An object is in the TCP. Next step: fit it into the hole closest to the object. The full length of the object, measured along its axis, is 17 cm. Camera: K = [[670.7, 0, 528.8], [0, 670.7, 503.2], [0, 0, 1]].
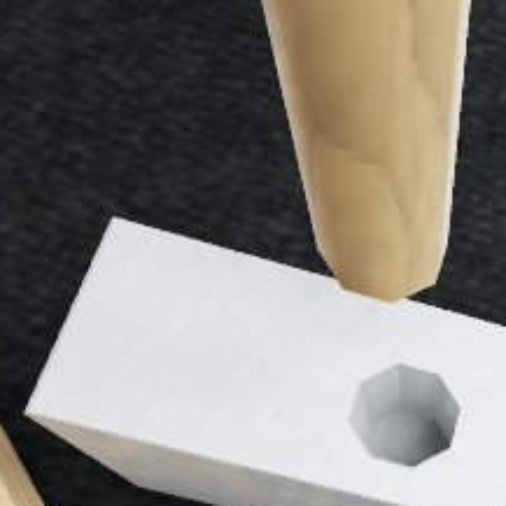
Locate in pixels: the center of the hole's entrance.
[405, 414]
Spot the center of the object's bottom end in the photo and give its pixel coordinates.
[384, 249]
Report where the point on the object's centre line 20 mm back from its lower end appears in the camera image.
[371, 47]
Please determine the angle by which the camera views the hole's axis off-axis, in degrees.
21°
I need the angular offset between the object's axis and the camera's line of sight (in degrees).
33°
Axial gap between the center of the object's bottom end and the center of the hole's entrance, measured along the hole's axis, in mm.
27.0 mm
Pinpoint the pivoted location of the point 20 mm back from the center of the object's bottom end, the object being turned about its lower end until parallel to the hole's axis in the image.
[366, 41]
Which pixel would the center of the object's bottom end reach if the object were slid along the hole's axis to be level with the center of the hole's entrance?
[394, 378]
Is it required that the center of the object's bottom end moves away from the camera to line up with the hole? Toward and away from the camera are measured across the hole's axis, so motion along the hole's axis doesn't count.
no
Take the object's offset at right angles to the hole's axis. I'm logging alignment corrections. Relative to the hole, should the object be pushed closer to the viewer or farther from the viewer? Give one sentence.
It should be pushed closer to the viewer.
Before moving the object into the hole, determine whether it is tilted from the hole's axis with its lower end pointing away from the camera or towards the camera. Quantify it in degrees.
away, 1°
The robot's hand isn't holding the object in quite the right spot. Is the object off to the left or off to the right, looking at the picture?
It's off to the left.
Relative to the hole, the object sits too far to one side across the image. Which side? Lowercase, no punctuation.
left
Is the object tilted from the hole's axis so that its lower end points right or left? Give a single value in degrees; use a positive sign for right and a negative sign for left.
-1
